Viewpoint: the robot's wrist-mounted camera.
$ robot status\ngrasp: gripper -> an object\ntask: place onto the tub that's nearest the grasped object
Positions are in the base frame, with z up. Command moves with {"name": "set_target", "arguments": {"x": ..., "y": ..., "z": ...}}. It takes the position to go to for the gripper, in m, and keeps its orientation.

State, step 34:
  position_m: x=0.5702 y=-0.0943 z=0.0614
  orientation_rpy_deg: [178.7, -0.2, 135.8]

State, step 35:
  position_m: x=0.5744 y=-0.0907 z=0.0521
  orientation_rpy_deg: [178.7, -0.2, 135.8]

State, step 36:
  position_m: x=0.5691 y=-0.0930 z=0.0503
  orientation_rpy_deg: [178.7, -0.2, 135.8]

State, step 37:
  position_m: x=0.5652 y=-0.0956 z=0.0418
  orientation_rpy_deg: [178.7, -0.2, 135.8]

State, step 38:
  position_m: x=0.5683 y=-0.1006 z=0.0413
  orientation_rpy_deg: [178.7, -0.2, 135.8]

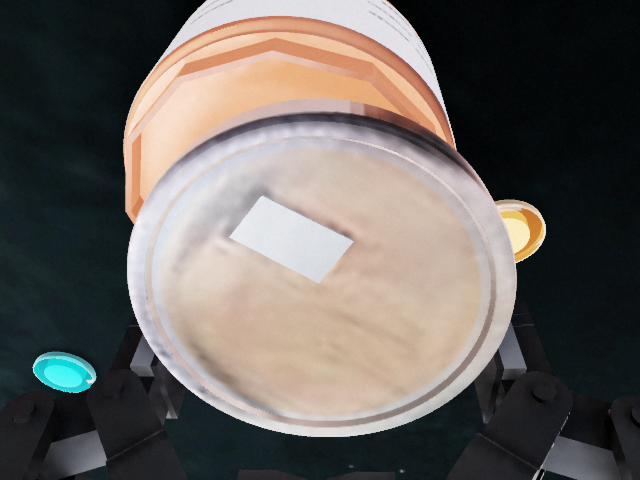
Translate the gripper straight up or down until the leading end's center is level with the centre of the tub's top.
{"name": "set_target", "arguments": {"x": 0.5683, "y": -0.1006, "z": 0.0304}}

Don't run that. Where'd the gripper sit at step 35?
x=0.5744 y=-0.0907 z=0.0521

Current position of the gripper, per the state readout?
x=0.5683 y=-0.1006 z=0.0413

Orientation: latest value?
[178.7, -0.2, 135.8]
